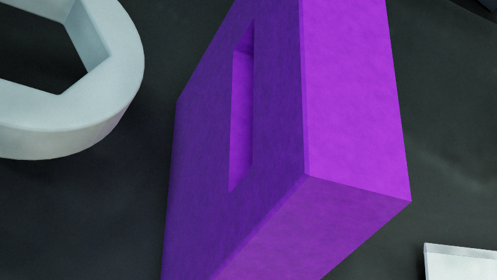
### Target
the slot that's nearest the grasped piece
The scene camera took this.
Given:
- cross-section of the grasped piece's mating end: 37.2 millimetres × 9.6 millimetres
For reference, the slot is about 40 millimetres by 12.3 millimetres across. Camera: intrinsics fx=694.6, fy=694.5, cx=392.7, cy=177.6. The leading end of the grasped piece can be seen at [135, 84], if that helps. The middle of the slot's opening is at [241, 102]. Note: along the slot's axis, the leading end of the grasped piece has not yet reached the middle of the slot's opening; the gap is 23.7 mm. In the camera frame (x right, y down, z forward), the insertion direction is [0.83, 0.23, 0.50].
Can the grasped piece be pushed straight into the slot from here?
Not yet. Swing the grasped piece's rear end 2.6° down in the image and 3.0° away from the camera, pivoting on its leading end. Shift the grasped piece 2 mm up in the image and 14 mm away from the camera. Then guide it straight in.
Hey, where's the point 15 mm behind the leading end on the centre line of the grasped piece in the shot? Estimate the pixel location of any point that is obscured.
[46, 54]
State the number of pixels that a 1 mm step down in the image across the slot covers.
4.7
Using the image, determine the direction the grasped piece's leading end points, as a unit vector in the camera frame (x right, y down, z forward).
[0.80, 0.26, 0.55]
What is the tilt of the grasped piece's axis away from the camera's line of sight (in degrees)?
78.3
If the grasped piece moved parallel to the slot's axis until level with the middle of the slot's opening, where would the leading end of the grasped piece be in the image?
[258, 120]
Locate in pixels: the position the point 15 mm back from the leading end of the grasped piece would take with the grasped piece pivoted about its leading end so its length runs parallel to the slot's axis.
[44, 58]
